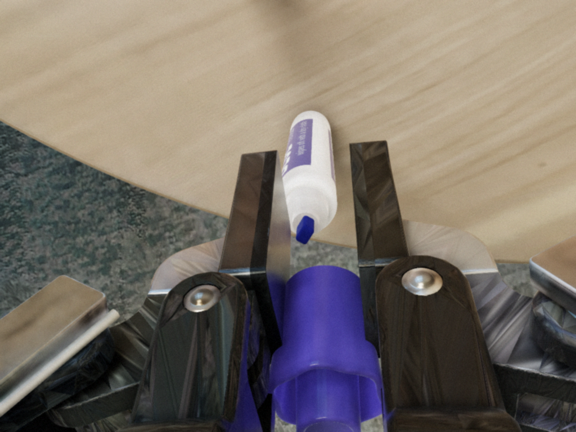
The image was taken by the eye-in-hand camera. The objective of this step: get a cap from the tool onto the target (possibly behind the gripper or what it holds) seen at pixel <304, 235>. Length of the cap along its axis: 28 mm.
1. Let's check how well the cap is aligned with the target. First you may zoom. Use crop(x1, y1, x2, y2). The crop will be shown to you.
crop(140, 112, 460, 432)
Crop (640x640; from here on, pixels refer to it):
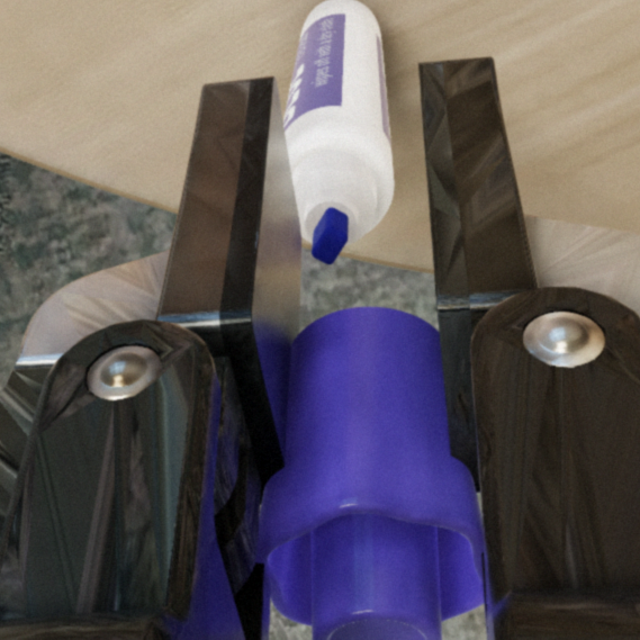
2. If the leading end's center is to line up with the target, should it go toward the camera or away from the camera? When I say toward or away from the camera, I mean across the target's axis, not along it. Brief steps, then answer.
Leading end at (368, 363), target at (329, 248)
Gap along the axis ≈ 32.4 mm
Pushed straight on, it lands at (365, 227)
Its miss has a component of 21.3 px toward the camera
Scale that way ≈ 7.39 px/mm
Offset = 21.3 / 7.39 = 2.9 mm
So: away
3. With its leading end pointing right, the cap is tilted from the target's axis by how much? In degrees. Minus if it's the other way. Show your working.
Leading end at (368, 363)
20 mm back along its center line: (374, 548)
If it were straight, that would be at (371, 494)
The difference has a component of 4.7 px right
At about 12.55 px/mm, that's 4.7 / 12.55 = 0.4 mm
Its rear end leans asin(0.4 / 20) = 1° that way, so its leading end points left
So: -1
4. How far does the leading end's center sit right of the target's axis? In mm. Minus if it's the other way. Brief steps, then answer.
Leading end at (368, 363), target at (329, 248)
Gap along the axis ≈ 32.4 mm
Pushed straight on, it lands at (365, 227)
Its miss has a component of 36.1 px right
Scale that way ≈ 8.1 px/mm
Offset = 36.1 / 8.1 = 4.5 mm
So: +4.5
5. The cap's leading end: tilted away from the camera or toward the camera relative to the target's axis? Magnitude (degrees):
toward, 18°
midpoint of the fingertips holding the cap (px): (356, 151)
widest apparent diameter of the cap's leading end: 164 px
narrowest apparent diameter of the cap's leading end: 110 px
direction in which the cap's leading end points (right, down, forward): [0.03, -0.65, 0.76]
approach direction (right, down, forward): [0.05, -0.38, 0.92]
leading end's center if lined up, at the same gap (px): (321, 387)
